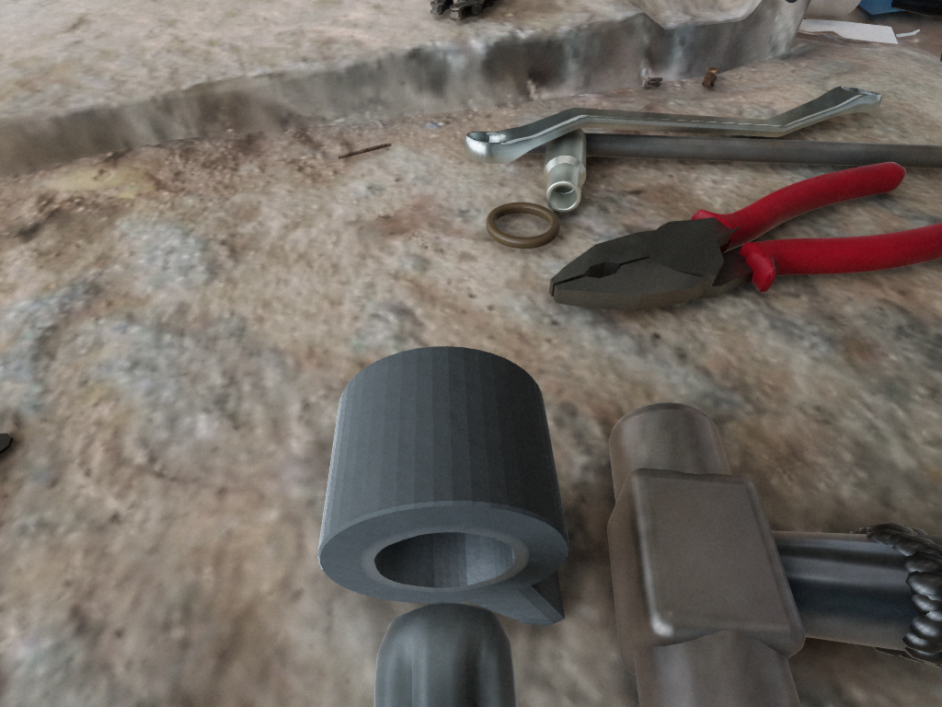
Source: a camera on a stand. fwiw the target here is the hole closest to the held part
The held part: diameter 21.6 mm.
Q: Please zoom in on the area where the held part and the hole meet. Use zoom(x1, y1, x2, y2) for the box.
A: zoom(290, 387, 610, 707)
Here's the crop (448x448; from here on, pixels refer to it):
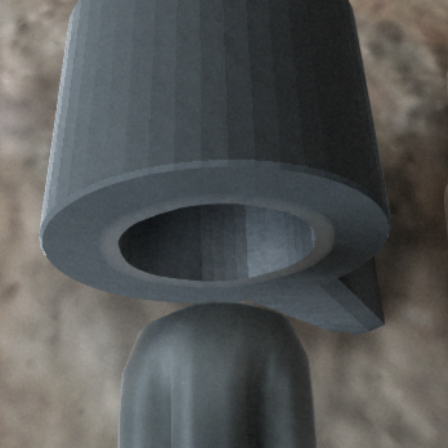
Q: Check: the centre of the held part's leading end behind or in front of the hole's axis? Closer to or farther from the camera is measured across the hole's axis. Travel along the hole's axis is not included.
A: in front
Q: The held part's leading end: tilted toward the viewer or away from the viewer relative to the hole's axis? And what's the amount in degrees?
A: away, 1°
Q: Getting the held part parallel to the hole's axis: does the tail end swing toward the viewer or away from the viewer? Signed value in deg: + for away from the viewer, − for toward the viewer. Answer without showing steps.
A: +1
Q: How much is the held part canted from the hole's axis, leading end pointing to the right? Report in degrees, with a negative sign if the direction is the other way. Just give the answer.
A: -1
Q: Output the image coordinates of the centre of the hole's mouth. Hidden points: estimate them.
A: (217, 246)
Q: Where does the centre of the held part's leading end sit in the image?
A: (215, 315)
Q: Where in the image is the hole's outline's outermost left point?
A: (117, 250)
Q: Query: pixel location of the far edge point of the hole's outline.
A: (218, 281)
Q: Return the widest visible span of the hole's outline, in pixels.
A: 197 px
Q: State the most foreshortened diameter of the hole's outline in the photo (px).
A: 77 px
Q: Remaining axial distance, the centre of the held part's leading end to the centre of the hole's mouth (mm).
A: 9 mm
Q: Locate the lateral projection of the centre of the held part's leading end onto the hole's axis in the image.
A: (219, 322)
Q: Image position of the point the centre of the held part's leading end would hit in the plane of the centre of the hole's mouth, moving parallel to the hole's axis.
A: (213, 238)
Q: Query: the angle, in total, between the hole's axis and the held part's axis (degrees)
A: 2°
